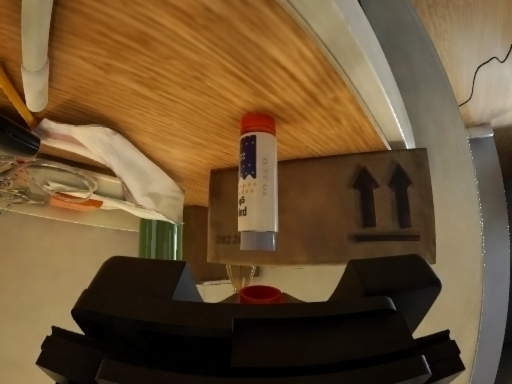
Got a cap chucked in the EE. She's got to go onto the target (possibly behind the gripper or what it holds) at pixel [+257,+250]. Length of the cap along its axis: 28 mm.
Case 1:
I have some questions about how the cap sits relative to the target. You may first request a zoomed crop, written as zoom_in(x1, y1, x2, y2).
zoom_in(220, 240, 320, 340)
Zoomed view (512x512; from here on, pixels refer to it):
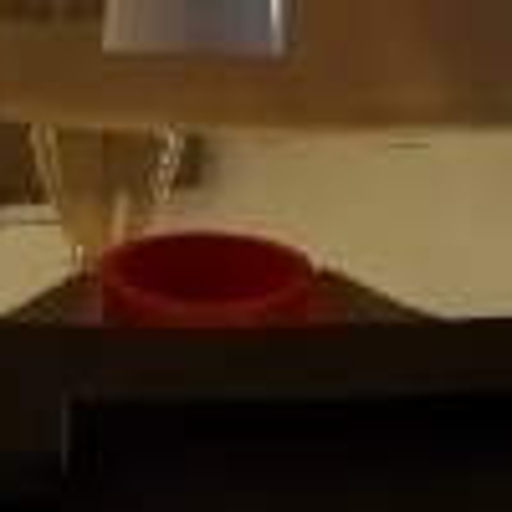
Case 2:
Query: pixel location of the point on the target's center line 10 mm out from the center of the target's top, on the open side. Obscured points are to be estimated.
(192, 133)
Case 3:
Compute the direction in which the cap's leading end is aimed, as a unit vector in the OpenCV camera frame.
[0.02, -1.00, 0.02]
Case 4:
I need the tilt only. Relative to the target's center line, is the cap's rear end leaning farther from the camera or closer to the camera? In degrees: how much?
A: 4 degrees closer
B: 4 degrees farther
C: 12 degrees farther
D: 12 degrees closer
C
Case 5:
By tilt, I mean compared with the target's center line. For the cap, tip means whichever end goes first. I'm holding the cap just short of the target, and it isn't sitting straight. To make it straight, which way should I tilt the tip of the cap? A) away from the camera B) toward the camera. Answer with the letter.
A
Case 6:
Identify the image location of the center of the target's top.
(194, 52)
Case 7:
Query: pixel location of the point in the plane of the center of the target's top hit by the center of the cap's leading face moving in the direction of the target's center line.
(211, 53)
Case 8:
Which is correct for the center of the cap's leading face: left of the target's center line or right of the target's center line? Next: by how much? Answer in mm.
2.1 mm right
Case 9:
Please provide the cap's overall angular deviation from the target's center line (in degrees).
12
